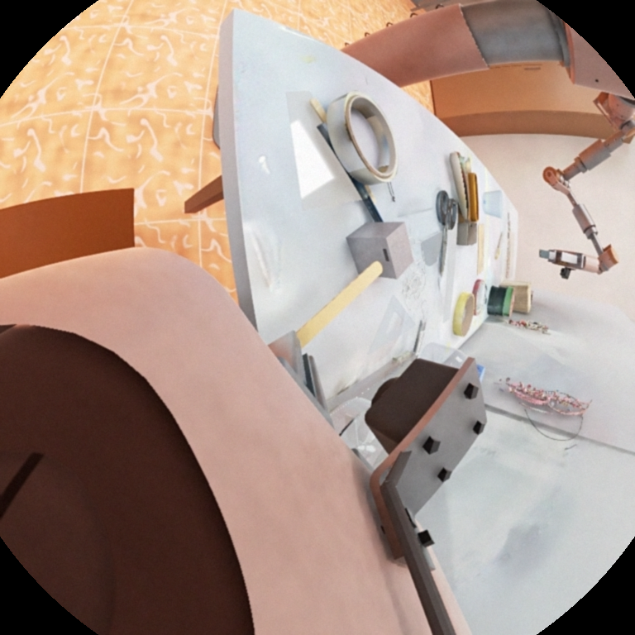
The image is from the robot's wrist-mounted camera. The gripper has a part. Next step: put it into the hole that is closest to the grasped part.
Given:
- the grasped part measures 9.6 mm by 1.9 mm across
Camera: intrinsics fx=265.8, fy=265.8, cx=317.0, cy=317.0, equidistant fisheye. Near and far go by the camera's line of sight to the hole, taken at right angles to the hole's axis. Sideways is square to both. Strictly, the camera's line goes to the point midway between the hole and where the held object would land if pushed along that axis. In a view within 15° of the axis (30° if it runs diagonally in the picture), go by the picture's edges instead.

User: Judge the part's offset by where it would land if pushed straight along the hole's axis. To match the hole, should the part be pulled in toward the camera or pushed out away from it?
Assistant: Pushed out

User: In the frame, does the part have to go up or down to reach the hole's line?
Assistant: It has to go up in the frame.

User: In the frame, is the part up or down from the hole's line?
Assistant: It's down from the line in the frame.

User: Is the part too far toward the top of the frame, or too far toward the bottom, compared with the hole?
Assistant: Too far toward the bottom

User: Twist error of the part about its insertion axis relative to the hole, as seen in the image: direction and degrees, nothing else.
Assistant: counterclockwise 14°
